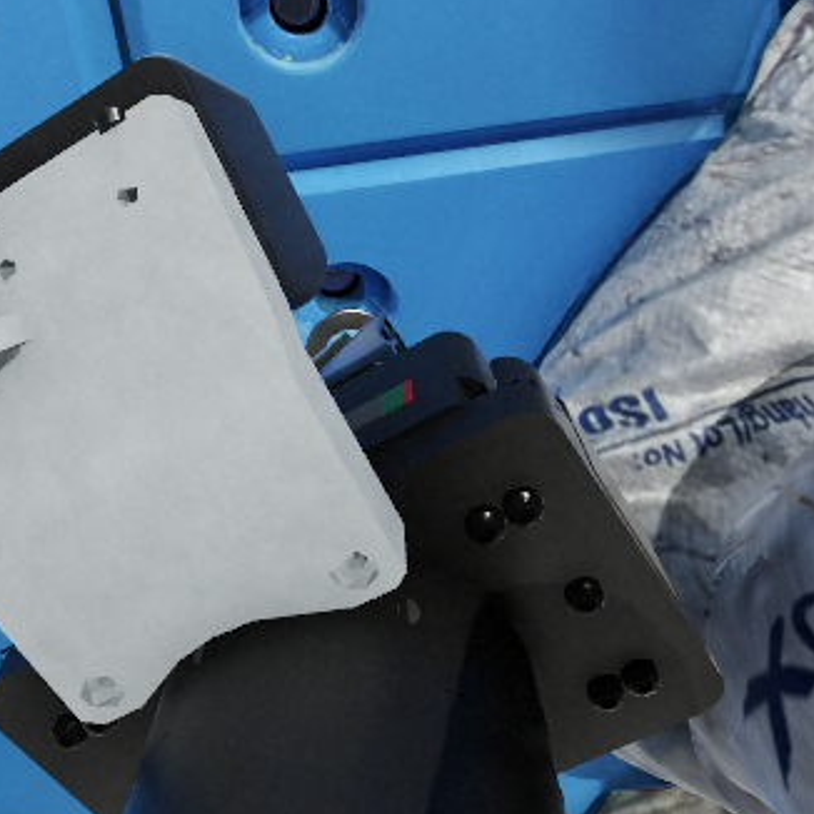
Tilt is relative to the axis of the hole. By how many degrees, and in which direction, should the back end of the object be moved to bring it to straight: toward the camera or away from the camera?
10°, away from the camera
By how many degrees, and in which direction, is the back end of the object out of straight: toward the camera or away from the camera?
10°, toward the camera
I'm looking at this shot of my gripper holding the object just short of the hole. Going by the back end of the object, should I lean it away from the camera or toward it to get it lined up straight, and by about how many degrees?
Away from the camera, 10°
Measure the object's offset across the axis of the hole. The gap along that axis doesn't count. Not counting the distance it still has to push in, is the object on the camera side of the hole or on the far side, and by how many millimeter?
On the far side, 1.7 mm.
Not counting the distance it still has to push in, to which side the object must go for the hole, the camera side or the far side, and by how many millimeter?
To the camera side, 1.7 mm.
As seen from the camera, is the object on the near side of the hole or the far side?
far
